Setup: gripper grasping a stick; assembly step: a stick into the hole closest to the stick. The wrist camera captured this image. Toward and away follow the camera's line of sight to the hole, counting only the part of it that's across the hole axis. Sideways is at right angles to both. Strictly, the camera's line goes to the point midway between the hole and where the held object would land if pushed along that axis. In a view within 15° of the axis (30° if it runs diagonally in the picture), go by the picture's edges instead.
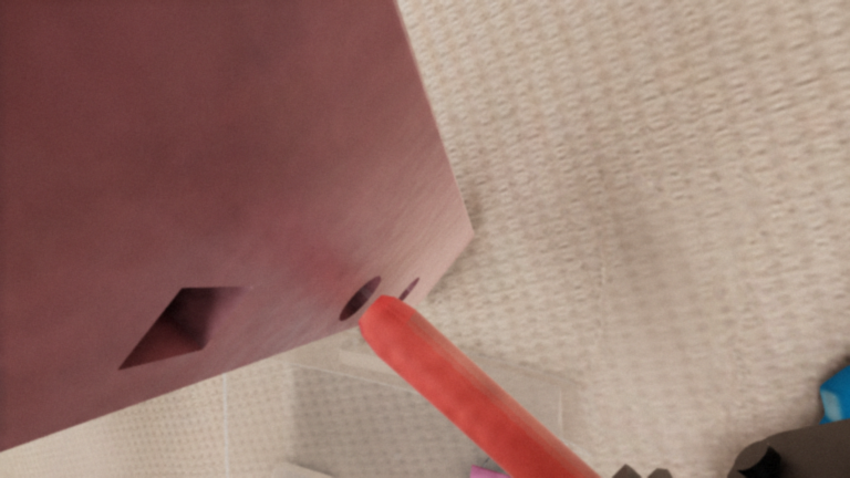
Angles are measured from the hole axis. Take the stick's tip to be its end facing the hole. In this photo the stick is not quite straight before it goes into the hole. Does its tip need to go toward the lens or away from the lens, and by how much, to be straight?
Away from the lens, 7°

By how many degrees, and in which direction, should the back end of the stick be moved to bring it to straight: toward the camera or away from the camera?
7°, toward the camera

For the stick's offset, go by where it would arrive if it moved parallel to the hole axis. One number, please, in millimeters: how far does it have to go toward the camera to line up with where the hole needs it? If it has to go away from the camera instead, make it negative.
-4 mm

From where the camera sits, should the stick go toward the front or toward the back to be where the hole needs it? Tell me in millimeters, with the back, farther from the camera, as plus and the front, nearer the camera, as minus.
+4 mm
